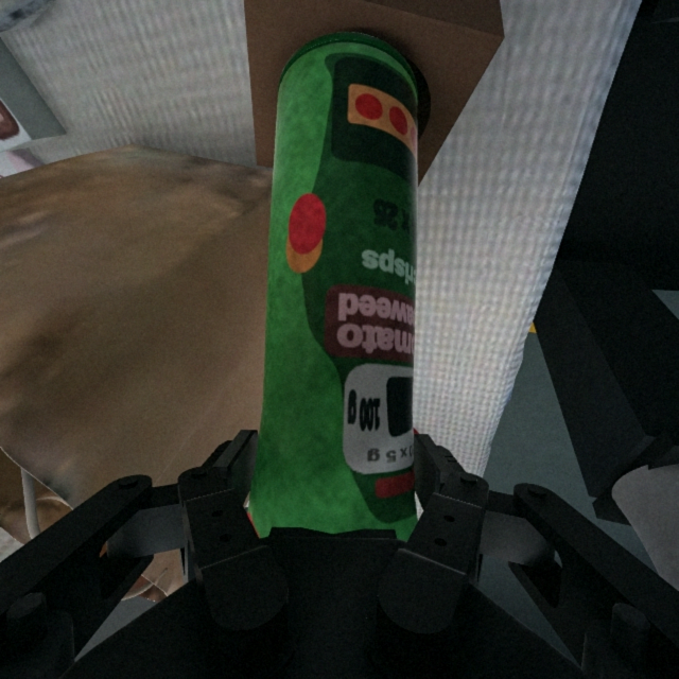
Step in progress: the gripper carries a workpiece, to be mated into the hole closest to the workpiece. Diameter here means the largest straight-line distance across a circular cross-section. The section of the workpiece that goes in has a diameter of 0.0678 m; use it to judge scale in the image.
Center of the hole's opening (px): (363, 117)
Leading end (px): (347, 102)
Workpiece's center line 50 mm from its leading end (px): (344, 196)
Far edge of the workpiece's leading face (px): (347, 150)
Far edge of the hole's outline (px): (360, 168)
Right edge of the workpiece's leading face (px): (416, 103)
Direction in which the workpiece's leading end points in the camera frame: [0.04, -0.99, 0.14]
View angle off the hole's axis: 40 degrees
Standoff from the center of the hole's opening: 6 mm
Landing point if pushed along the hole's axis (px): (348, 93)

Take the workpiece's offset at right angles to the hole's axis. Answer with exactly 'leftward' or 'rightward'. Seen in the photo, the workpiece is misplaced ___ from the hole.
leftward

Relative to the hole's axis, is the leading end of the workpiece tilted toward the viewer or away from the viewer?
Toward

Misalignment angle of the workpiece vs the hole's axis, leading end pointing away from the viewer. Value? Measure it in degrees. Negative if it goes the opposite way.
-8

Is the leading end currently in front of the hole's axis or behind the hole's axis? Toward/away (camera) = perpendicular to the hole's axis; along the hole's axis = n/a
In front

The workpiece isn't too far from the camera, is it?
No, it isn't.
